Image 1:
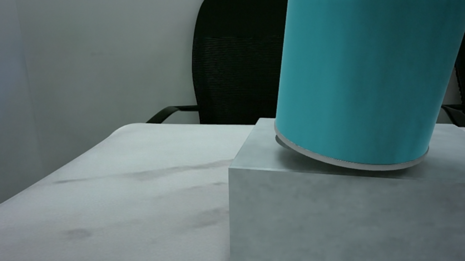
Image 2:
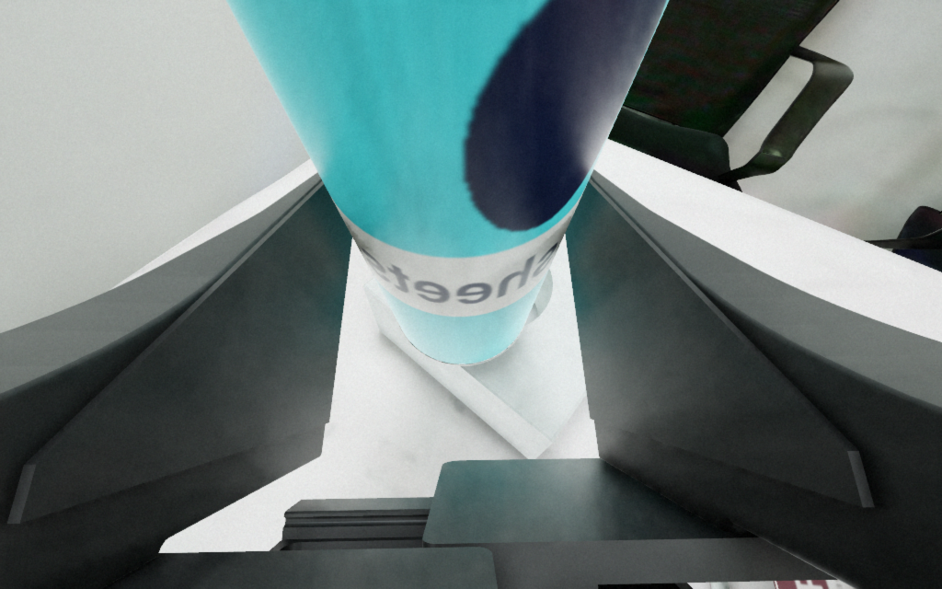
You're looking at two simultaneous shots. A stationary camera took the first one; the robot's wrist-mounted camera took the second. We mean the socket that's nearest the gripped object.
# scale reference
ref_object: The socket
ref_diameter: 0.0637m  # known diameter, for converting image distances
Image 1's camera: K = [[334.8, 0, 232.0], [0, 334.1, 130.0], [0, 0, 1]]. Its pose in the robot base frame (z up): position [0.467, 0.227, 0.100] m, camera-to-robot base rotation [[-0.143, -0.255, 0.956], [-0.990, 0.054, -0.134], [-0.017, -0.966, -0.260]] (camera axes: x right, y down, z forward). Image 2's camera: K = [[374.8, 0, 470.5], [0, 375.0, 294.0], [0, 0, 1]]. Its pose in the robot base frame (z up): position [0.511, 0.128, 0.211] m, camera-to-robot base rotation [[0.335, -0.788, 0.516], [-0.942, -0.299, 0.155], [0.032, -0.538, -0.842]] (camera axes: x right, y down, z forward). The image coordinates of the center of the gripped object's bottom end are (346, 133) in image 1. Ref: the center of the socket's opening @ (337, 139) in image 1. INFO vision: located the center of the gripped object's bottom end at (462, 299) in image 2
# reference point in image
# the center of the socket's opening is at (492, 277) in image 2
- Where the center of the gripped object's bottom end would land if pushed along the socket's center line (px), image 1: (344, 155)
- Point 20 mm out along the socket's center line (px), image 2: (495, 253)
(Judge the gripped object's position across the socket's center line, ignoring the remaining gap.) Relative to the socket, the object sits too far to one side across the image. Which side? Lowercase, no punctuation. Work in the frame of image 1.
right
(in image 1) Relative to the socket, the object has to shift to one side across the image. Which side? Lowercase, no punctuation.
left
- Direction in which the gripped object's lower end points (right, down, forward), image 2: [-0.01, 0.39, 0.92]
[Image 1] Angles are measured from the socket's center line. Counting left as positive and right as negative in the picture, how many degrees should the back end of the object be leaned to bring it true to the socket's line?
6.1°
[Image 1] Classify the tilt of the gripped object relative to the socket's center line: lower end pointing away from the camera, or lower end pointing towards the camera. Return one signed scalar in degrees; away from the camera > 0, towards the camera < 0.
7.7
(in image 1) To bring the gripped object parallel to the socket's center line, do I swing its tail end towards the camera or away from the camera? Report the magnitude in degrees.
7.7 degrees away
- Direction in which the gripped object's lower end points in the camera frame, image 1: [-0.04, 0.91, 0.41]
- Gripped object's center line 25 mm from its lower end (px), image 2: (461, 276)
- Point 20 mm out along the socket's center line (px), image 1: (340, 100)
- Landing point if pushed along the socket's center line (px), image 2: (462, 310)
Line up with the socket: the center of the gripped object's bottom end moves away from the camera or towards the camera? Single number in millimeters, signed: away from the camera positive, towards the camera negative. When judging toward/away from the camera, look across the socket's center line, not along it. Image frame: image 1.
25
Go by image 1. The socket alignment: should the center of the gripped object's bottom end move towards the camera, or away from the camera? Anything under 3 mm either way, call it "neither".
Away
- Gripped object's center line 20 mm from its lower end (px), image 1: (355, 89)
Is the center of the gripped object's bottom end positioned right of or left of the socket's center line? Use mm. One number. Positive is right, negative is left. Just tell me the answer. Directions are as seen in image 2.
-14
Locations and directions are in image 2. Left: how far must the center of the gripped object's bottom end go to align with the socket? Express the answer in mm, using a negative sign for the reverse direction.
-14
